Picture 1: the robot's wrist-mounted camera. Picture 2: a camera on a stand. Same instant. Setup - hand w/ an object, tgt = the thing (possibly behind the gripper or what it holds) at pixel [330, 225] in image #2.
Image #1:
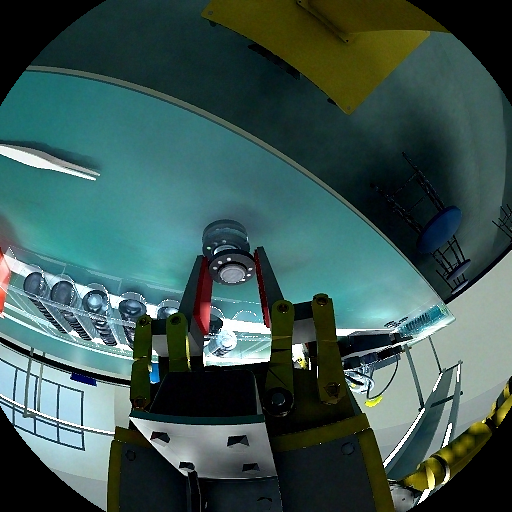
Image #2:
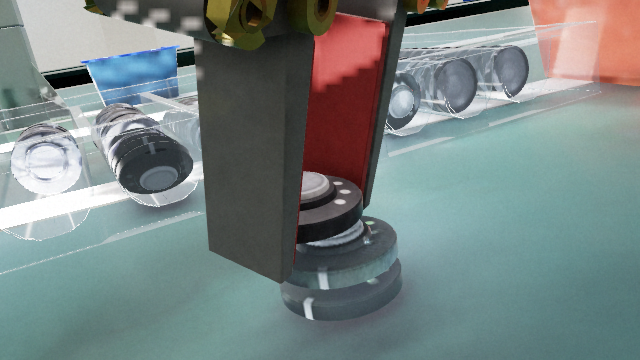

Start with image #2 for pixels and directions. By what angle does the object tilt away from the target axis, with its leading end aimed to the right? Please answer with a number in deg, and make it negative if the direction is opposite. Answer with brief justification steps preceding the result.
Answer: Leading end at [299, 213]
10 mm back along its center line: [296, 181]
If it were straight, that would be at [293, 180]
The difference has a component of 2.6 px to the right
At about 3.59 px/mm, that's 2.6 / 3.59 = 0.7 mm
Its back end leans asin(0.7 / 10) = 4° that way, so its leading end points to the left
=> -4
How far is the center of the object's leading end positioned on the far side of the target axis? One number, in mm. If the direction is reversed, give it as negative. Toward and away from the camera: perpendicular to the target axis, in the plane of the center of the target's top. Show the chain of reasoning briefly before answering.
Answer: Image #2: leading end at [299, 213], target at [330, 225]
Image #1: leading end at [232, 265], target at [226, 255]
Let g be the gap along the axis, d the offset away from image #2's camera, and s the offset to the right in image #2
s ≈ -8.2 mm
In image #2 it looks 4.7 mm out along the axis: 0.92 g + 0.4 d + 0.01 s = 4.7
In image #1 it looks 3.9 mm across the axis (right is positive): -0.73 d - 0.69 s = 3.9
Solving: g = 4.2 mm, d = 2.4 mm
=> 2.4
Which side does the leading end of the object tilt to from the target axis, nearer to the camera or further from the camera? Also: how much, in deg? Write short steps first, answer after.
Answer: Leading end at [299, 213]
10 mm back along its center line: [296, 181]
If it were straight, that would be at [293, 180]
The difference has a component of 0.7 px nearer to the camera
At about 1.1 px/mm, that's 0.7 / 1.1 = 0.6 mm
Its back end leans asin(0.6 / 10) = 3° that way, so its leading end points further from the camera
=> Further, 3°
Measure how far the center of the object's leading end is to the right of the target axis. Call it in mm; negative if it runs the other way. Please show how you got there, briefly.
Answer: Leading end at [299, 213], target at [330, 225]
Gap along the axis ≈ 4.2 mm
Pushed straight on, it lands at [302, 226]
Its miss has a component of 28.8 px to the left
Scale that way ≈ 3.5 px/mm
Offset = 28.8 / 3.5 = 8.2 mm
=> -8.2
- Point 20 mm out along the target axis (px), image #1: [227, 278]
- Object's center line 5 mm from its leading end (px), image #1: [232, 270]
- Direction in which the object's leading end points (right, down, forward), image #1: [-0.13, -0.70, 0.70]
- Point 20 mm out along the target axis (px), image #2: [320, 158]
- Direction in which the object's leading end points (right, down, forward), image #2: [0.07, 0.93, 0.37]
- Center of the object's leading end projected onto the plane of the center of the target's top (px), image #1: [231, 261]
